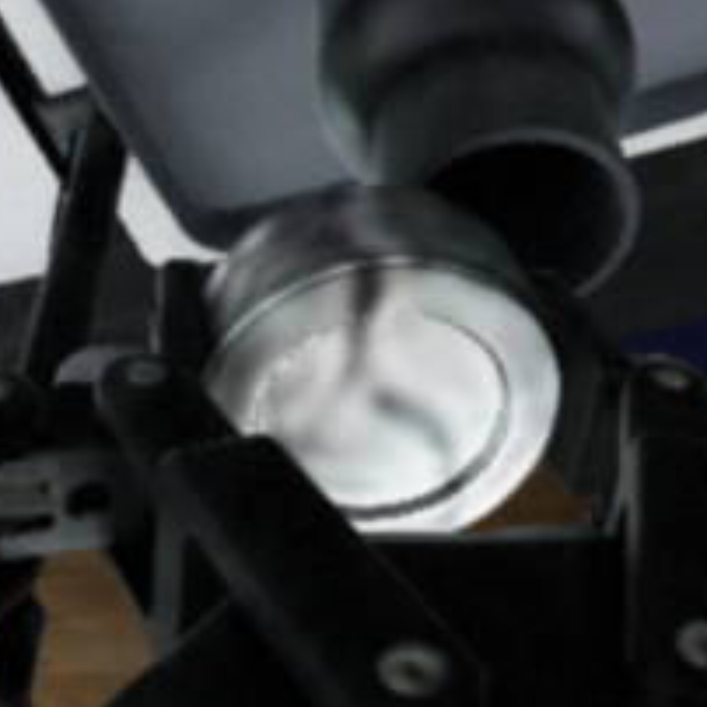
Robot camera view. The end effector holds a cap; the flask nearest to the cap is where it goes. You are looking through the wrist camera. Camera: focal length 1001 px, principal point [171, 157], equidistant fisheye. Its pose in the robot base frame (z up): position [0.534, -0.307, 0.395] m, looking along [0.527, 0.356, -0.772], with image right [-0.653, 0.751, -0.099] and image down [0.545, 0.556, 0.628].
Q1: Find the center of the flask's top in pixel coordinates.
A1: [513, 233]
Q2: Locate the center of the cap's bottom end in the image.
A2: [363, 337]
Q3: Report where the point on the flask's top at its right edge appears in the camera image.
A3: [641, 212]
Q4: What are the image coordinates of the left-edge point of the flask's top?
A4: [382, 253]
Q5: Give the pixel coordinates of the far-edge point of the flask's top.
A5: [518, 321]
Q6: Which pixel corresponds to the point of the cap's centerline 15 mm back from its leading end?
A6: [376, 391]
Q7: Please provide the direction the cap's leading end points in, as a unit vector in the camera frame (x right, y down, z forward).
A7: [0.03, -0.39, 0.92]
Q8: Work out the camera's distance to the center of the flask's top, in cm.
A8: 18.4 cm
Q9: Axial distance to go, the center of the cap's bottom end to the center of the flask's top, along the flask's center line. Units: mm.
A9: 22.6 mm
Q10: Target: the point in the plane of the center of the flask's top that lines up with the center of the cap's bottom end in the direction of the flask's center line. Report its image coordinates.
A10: [358, 242]
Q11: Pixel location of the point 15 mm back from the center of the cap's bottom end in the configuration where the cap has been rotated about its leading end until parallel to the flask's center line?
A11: [366, 410]
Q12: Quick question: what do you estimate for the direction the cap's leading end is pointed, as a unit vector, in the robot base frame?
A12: [0.26, 0.13, -0.96]
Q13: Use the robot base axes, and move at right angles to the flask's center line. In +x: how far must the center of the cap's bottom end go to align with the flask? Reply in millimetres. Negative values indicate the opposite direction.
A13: -21.8
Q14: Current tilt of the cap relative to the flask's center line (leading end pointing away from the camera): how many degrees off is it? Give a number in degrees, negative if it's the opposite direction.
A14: +14.6
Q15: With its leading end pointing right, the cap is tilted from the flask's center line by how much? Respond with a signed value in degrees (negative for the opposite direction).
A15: -8.3
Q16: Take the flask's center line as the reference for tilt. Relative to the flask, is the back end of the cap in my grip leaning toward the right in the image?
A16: Yes
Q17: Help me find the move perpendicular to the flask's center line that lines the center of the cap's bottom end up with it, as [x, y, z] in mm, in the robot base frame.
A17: [-21.8, 18.3, 0.0]
